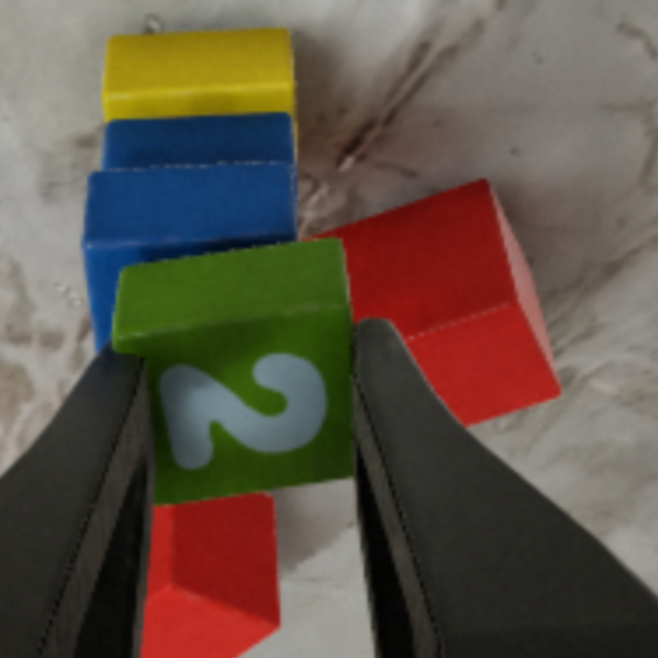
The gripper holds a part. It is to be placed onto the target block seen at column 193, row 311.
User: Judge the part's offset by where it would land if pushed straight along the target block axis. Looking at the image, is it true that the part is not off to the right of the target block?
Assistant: No
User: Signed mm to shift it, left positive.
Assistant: 6.9 mm
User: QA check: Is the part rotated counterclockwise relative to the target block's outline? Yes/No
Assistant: Yes
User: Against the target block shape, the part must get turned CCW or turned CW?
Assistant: CW
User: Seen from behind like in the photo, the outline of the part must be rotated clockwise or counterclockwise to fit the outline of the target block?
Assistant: clockwise
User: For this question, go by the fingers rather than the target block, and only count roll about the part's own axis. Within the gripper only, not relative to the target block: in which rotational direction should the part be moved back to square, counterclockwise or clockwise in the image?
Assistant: Clockwise
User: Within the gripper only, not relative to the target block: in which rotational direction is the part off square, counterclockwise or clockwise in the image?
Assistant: Counterclockwise
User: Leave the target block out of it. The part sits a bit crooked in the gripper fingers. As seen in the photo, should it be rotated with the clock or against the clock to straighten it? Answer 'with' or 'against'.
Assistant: with
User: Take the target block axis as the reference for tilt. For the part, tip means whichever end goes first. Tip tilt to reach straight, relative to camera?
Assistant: 11° toward the camera.
